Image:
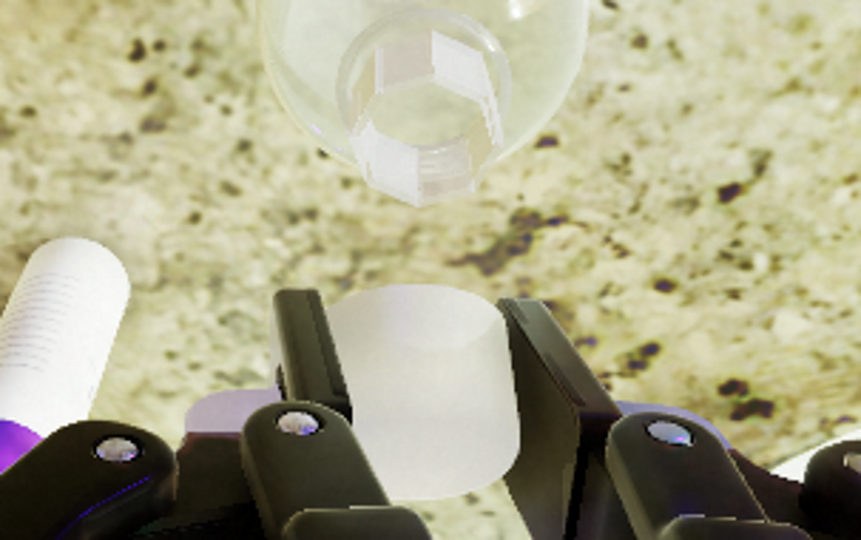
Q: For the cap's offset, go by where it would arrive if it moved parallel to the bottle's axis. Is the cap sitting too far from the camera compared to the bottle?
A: Yes
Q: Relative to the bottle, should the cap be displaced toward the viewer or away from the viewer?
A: Toward the viewer
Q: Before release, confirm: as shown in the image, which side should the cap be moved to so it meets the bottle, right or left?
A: Right
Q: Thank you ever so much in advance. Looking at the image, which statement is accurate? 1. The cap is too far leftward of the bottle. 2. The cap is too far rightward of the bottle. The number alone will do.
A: 1
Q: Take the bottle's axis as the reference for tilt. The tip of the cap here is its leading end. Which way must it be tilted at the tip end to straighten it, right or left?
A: right
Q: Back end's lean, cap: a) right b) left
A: a
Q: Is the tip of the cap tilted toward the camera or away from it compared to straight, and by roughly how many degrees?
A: Toward the camera, 22°
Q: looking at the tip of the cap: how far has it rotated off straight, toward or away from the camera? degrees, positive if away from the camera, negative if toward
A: -22°
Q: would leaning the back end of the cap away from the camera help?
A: no
